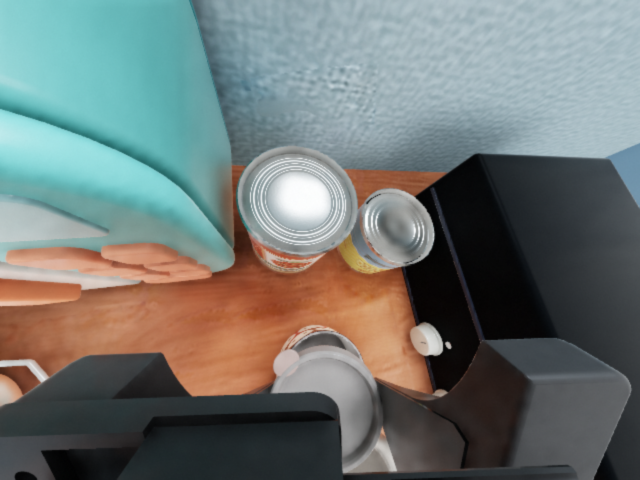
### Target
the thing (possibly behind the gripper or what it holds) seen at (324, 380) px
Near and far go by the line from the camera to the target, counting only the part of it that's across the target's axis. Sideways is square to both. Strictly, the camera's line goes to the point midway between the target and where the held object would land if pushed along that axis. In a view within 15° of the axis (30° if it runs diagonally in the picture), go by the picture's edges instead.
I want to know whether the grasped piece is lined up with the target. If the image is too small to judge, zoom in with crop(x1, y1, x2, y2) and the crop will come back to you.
crop(210, 250, 440, 480)
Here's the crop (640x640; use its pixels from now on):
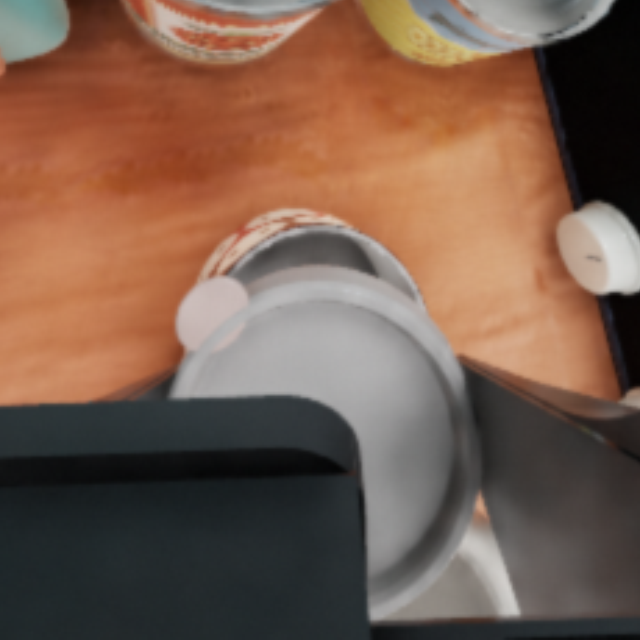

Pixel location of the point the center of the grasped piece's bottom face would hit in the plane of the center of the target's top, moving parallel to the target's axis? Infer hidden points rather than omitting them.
(308, 398)

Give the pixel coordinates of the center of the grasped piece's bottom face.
(319, 420)

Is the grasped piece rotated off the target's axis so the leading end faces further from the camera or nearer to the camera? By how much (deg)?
nearer, 2°

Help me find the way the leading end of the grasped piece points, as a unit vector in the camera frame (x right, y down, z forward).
[0.01, 0.09, 1.00]

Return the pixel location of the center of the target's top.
(318, 362)

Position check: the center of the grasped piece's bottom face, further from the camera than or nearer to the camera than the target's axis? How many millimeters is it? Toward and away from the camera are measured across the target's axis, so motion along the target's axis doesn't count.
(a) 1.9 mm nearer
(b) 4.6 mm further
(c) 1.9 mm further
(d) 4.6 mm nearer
b

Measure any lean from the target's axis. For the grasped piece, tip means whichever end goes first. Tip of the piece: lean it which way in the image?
Left

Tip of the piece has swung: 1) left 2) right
2

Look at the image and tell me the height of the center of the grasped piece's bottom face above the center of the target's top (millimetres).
11.0 mm

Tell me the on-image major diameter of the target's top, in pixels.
302 px

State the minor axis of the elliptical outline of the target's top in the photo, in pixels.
244 px

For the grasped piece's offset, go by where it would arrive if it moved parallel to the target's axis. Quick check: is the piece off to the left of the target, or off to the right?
It's off to the left.

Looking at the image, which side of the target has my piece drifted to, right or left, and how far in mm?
Left, 5.9 mm
